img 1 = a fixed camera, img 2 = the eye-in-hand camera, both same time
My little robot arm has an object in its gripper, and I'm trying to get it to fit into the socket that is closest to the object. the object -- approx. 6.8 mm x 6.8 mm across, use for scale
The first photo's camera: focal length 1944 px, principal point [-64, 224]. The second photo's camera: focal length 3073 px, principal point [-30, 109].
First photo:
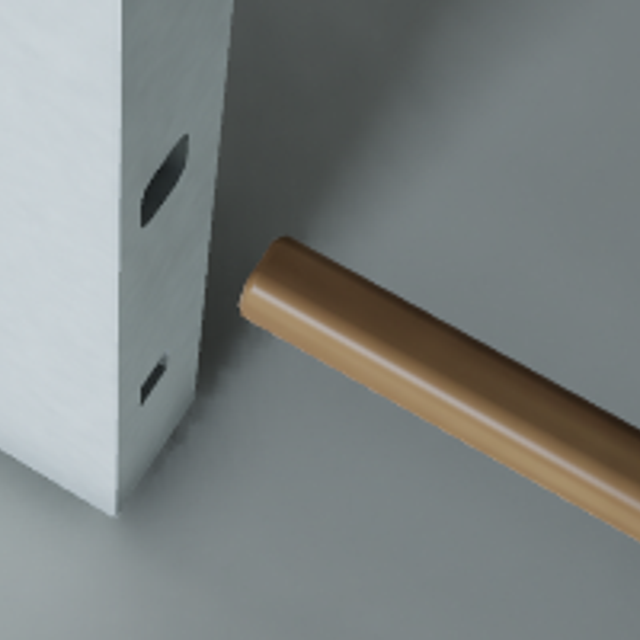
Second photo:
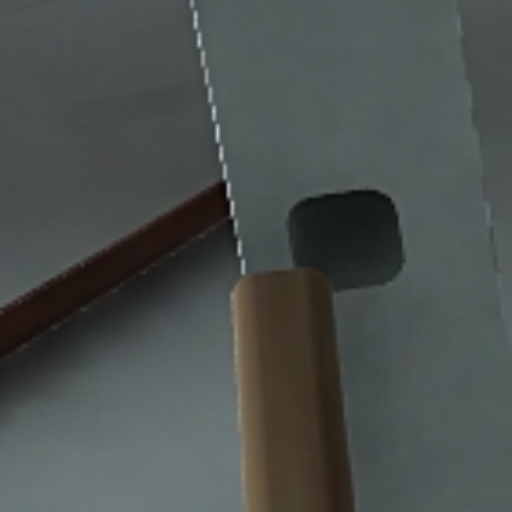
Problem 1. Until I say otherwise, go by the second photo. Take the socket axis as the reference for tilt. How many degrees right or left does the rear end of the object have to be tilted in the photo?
2° left.
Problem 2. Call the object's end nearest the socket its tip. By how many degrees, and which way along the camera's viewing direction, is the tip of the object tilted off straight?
4° toward the camera
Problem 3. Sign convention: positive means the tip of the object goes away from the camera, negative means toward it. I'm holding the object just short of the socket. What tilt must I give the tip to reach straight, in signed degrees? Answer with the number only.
4
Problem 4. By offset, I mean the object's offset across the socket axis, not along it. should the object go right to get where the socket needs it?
yes
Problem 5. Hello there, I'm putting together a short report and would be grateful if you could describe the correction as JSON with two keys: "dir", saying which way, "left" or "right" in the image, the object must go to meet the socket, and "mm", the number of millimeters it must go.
{"dir": "right", "mm": 4.5}
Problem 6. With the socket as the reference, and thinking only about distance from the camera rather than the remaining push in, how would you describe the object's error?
Closer to the camera than the target
